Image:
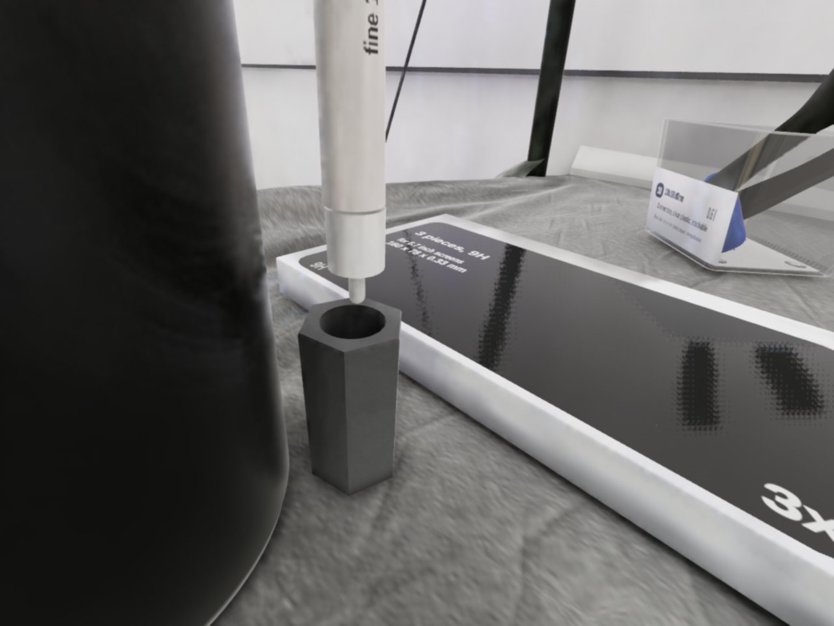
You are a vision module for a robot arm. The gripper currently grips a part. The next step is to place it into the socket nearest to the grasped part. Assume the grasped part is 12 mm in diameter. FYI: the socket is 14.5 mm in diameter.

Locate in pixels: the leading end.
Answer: (357, 302)
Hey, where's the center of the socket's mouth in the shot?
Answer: (352, 320)
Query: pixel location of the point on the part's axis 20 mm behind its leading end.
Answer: (355, 213)
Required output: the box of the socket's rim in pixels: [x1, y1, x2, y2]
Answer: [318, 304, 385, 339]
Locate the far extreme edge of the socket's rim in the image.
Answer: (352, 304)
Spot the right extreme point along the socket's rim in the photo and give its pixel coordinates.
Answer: (386, 320)
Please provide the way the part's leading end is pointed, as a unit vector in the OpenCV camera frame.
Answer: [-0.06, 0.86, 0.51]
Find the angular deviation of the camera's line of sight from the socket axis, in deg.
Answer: 59
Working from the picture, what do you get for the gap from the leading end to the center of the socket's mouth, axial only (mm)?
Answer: 3
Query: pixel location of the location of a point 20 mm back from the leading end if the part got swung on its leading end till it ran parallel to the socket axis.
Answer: (356, 213)
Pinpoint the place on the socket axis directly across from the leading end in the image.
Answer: (352, 308)
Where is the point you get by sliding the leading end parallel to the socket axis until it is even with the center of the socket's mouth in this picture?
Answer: (357, 314)
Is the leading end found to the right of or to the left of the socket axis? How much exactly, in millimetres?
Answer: 1 mm right
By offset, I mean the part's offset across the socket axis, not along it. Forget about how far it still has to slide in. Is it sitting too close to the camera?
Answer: No
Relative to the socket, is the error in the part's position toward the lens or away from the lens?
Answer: Away from the lens
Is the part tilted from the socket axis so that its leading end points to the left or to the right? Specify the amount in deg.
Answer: 0°
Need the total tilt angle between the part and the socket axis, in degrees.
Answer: 1
